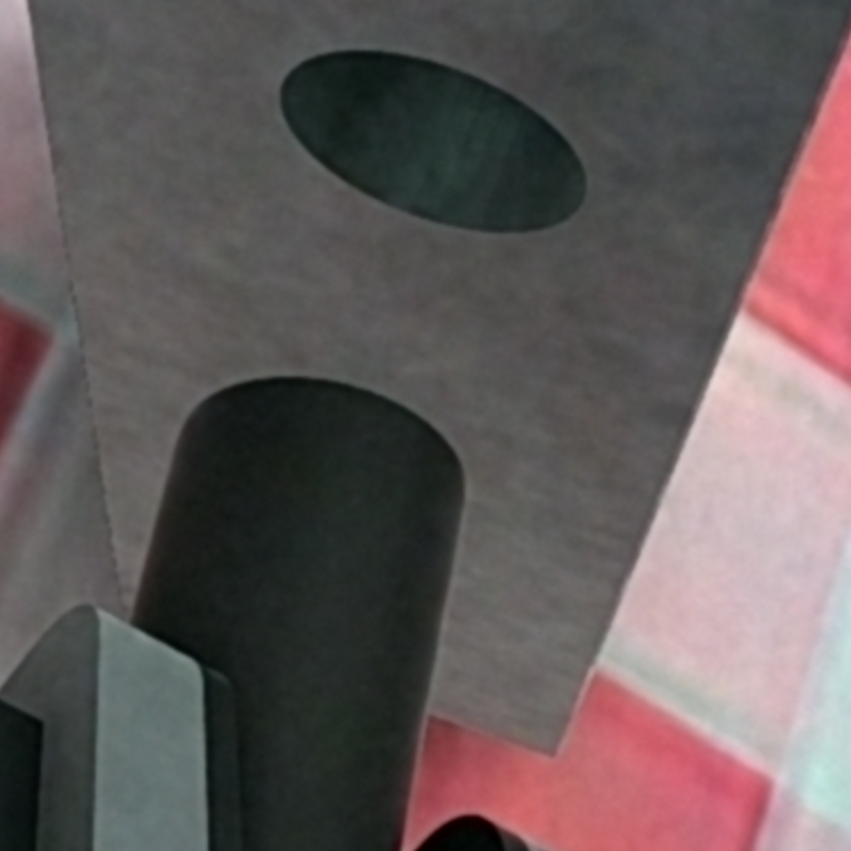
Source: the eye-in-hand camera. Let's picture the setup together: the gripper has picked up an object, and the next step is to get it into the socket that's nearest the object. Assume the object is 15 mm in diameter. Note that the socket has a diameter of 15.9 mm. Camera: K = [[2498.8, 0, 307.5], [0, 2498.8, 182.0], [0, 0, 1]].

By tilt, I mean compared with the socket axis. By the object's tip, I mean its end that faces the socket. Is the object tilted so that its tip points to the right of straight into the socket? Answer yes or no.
no
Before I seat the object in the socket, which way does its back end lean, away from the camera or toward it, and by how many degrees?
Toward the camera, by 16 degrees.
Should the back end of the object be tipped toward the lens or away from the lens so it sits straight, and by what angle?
Away from the lens, 16°
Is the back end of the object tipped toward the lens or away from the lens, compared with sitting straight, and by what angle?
Toward the lens, 16°
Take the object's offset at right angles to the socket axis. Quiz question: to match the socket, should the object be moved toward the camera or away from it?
Toward it
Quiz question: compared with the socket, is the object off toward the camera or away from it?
Away from it
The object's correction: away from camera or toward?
Toward the camera.
